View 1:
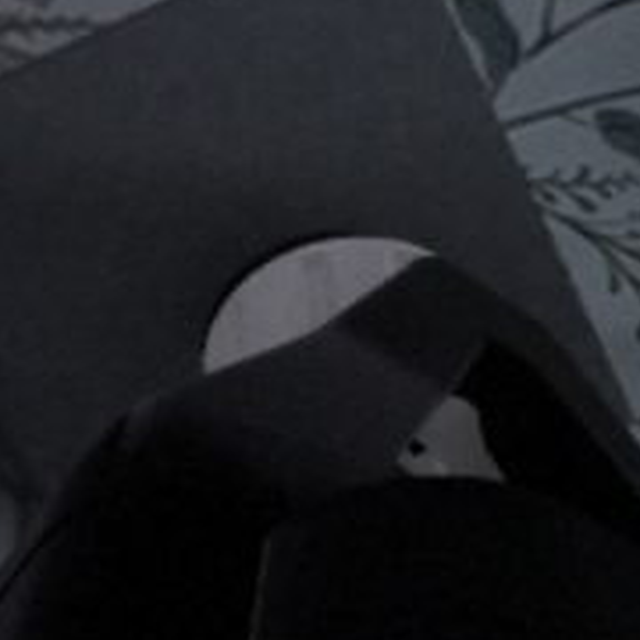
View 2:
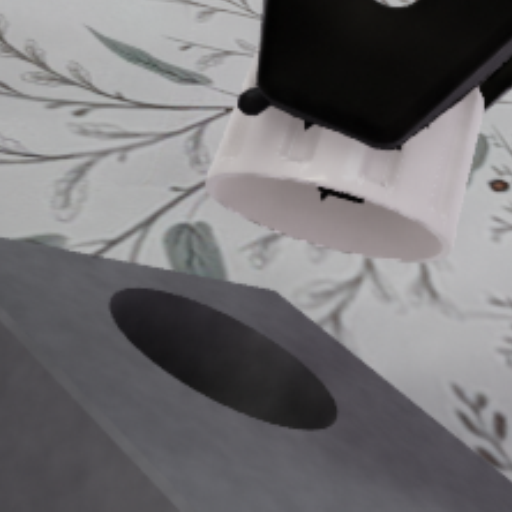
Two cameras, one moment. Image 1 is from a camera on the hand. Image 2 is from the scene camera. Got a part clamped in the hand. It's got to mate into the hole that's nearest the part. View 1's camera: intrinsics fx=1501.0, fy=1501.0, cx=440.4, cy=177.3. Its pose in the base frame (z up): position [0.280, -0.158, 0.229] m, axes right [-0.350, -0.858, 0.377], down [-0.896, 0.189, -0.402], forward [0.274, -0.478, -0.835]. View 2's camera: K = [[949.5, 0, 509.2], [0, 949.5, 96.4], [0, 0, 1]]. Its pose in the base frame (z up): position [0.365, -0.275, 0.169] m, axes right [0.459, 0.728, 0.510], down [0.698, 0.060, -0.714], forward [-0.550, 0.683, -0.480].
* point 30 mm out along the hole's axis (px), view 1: (358, 430)
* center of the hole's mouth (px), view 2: (227, 355)
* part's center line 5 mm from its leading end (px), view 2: (342, 180)
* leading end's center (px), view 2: (329, 221)
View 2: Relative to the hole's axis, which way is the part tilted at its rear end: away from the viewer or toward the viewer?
away
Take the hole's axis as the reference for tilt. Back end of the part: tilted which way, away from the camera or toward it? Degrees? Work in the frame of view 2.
Away from the camera, 23°
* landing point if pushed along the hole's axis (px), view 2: (236, 373)
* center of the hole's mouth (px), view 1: (333, 361)
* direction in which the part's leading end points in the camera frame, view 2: [-0.21, 0.89, -0.40]
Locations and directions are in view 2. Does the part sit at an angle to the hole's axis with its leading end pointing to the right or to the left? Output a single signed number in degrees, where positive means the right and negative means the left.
14
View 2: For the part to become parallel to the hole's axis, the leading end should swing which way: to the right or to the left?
left
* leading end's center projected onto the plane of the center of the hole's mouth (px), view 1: (336, 322)
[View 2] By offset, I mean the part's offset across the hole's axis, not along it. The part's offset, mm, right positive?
2 mm
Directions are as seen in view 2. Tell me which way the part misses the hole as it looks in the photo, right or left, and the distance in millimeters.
Right, 2 millimeters
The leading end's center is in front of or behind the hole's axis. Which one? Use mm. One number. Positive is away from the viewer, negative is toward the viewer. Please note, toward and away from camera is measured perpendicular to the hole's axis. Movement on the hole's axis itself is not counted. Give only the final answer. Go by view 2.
-4
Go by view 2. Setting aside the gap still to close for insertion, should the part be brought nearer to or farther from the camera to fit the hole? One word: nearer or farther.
farther
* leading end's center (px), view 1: (351, 358)
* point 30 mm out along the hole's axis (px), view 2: (364, 130)
